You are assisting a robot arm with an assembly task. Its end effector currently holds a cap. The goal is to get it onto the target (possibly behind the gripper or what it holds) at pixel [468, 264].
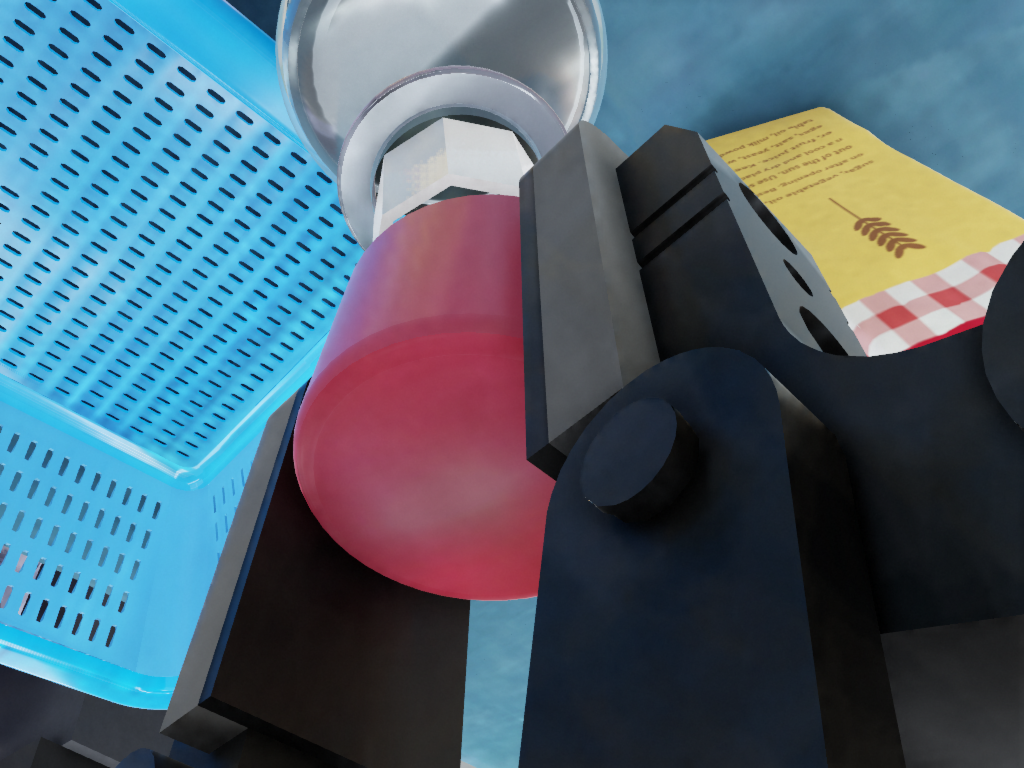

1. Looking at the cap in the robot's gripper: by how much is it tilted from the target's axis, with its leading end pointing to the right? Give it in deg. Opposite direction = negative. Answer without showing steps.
9
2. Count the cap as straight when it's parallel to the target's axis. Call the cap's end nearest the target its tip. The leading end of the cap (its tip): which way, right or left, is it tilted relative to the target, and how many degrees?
Right, 9°
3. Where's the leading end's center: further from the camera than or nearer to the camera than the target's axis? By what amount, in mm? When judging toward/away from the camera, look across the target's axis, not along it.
6.7 mm nearer
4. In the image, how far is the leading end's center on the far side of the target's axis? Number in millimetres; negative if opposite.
-6.7
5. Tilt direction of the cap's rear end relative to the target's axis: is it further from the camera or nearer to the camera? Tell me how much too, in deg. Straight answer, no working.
1° nearer
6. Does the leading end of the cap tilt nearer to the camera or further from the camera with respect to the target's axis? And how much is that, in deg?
1° further
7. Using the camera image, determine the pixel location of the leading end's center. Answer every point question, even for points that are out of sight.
[495, 336]
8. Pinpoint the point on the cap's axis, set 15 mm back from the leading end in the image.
[483, 439]
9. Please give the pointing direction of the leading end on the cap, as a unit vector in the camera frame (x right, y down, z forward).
[0.05, -0.61, 0.79]
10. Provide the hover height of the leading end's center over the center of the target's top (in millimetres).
25.6
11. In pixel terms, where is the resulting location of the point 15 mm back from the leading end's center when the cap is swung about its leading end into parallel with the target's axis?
[511, 439]
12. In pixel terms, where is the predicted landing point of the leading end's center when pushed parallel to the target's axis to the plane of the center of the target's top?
[477, 213]
